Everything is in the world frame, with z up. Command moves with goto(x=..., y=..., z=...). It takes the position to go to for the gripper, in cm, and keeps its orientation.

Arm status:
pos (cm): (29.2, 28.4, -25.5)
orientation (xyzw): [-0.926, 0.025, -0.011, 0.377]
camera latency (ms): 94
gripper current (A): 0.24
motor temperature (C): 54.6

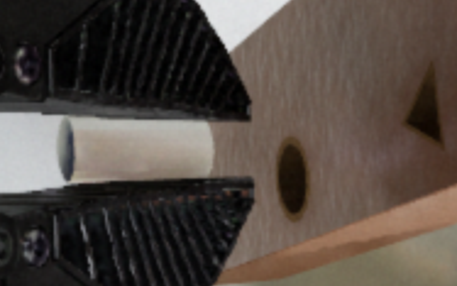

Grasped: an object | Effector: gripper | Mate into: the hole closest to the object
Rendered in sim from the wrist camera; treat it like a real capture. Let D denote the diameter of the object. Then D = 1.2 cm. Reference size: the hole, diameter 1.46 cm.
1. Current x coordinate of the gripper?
29.2
